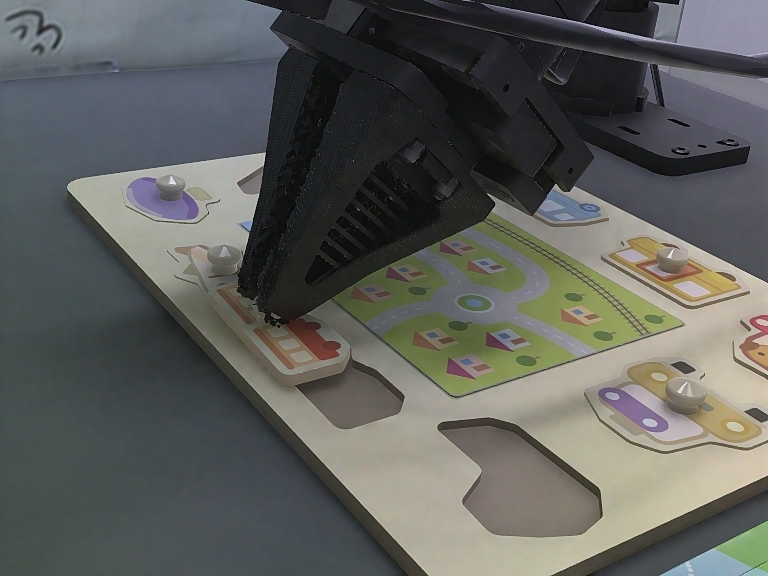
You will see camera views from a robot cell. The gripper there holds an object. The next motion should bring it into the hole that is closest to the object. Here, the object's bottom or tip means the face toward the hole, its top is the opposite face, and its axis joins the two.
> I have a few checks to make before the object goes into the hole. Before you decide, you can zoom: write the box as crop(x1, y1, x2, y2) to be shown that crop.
crop(60, 80, 500, 520)
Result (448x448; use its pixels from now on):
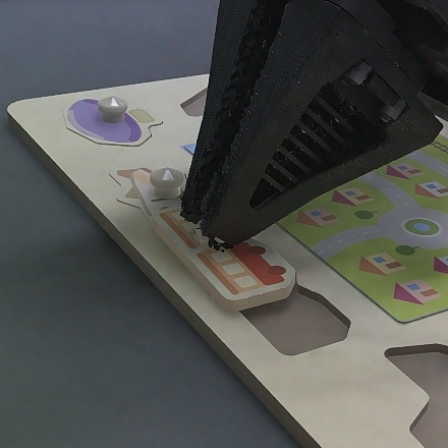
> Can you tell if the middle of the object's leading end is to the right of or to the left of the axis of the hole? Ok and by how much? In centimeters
1.60 cm left
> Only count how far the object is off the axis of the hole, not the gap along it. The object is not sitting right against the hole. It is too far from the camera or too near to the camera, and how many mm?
Too far from the camera, by 19.2 mm.
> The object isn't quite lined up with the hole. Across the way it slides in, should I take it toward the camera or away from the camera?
toward
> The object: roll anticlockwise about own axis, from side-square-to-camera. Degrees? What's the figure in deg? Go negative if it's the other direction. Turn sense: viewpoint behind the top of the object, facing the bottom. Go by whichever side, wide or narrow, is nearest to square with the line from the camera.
+27
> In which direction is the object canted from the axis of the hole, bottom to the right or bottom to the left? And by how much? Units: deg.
1° right
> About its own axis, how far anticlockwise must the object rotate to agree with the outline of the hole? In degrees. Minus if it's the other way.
+1
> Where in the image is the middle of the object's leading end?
(222, 255)
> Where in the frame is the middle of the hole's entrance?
(271, 293)
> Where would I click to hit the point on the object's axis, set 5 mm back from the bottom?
(222, 241)
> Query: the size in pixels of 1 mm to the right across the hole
3.2
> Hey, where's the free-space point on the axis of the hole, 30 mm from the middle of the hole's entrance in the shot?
(276, 206)
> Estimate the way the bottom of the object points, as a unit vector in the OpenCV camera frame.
[-0.07, 0.88, 0.46]
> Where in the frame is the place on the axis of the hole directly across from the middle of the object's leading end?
(271, 288)
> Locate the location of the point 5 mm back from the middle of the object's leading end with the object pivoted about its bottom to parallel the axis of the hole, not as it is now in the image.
(223, 241)
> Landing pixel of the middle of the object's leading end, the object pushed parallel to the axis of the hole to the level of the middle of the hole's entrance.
(222, 260)
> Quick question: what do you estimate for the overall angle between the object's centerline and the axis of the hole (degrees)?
1
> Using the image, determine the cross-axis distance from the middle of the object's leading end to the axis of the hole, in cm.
2.49
